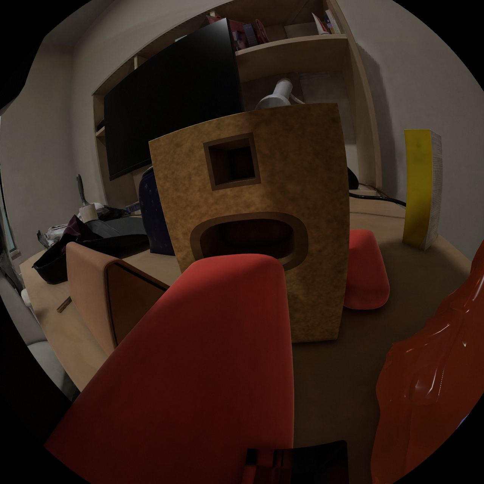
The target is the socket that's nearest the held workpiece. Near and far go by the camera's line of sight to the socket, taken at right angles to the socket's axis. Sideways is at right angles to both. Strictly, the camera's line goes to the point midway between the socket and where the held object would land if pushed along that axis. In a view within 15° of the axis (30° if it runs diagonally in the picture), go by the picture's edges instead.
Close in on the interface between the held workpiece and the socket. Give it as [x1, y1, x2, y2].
[80, 180, 380, 480]
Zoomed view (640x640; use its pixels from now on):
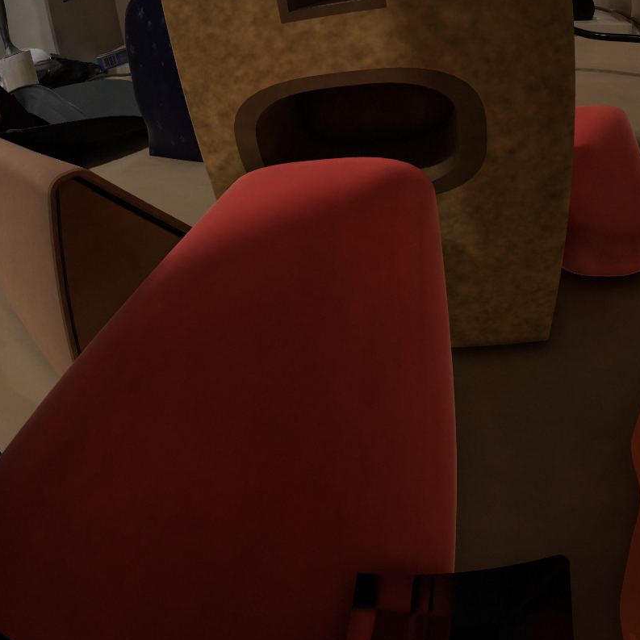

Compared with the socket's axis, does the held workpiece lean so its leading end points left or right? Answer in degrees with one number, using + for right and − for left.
-1

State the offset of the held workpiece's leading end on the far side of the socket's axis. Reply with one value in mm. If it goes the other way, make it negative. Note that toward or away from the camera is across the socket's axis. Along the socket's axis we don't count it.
11.4

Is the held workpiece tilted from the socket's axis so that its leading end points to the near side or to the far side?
Far side
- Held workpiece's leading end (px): (327, 213)
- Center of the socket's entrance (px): (354, 141)
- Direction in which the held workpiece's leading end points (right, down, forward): [0.14, -0.30, 0.94]
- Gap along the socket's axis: 9.8 mm
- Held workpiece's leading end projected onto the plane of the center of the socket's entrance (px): (338, 188)
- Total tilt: 6°
